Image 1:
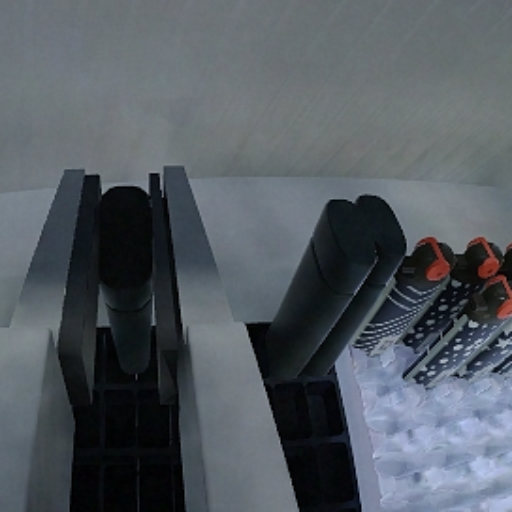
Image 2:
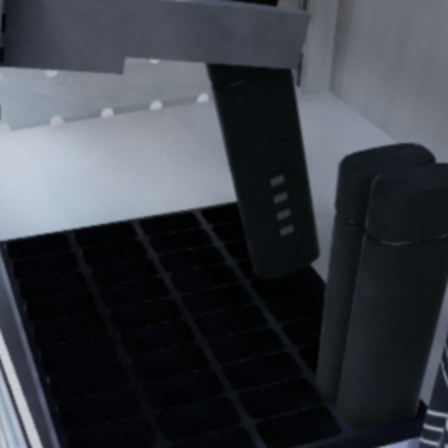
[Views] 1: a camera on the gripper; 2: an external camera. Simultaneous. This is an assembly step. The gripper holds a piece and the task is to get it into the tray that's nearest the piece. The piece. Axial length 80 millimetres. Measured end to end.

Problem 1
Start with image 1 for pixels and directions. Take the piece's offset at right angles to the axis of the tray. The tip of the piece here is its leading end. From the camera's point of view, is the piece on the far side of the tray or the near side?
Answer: The far side
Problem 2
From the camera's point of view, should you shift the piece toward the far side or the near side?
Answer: The near side
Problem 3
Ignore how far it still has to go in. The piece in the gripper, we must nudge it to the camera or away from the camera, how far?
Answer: To the camera, 3 mm.
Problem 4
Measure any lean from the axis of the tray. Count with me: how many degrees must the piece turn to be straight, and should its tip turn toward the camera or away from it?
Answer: 14 degrees, toward the camera.
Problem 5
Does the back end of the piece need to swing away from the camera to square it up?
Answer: Yes
